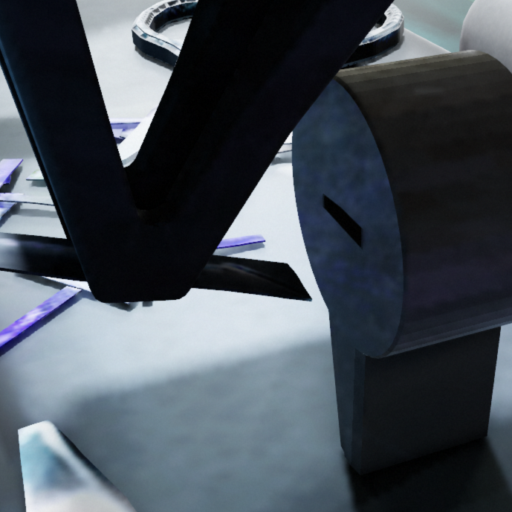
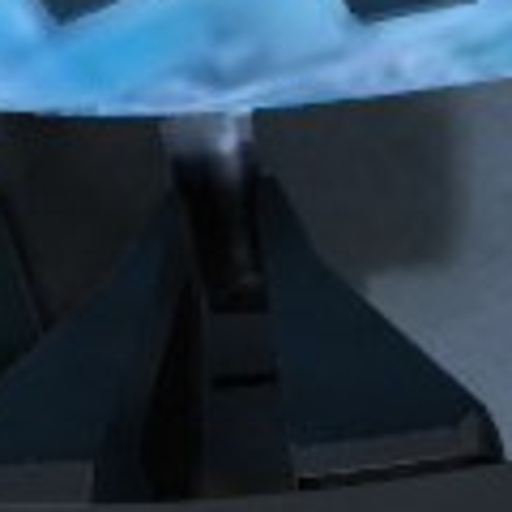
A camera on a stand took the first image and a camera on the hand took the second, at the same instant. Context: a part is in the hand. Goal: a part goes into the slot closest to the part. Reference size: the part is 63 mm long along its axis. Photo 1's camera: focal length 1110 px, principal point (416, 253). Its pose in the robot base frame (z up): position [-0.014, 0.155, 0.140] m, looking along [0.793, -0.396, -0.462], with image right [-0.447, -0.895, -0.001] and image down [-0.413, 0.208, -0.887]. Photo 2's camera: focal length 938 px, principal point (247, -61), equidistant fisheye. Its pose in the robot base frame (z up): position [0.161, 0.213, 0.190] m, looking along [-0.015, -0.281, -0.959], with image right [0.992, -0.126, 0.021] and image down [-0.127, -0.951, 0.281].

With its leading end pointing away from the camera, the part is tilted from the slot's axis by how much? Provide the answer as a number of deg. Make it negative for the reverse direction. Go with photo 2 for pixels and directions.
20
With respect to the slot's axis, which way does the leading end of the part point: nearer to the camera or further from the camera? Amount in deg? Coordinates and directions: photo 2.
further, 20°
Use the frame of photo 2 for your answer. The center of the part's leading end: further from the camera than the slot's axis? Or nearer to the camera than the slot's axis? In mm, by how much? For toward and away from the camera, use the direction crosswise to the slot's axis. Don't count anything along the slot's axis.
further, 10 mm
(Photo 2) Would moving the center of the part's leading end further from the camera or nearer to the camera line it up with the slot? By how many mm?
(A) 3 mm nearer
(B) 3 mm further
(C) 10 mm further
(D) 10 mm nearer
D
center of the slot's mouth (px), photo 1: (342, 218)
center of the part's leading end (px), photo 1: (300, 281)
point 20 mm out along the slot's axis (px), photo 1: (233, 240)
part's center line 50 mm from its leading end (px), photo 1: (6, 251)
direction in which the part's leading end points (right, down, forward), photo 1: [0.85, 0.11, 0.52]
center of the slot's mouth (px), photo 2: (256, 379)
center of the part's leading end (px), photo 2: (246, 312)
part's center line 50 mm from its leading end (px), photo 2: (214, 143)
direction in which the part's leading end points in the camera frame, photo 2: [0.10, 0.80, 0.59]
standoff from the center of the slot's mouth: 9 mm
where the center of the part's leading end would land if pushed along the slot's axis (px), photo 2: (252, 345)
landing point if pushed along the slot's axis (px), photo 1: (345, 270)
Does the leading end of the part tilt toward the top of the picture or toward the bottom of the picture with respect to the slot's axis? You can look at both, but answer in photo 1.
down
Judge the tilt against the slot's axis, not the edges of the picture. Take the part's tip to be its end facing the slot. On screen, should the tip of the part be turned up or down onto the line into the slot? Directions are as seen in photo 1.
up
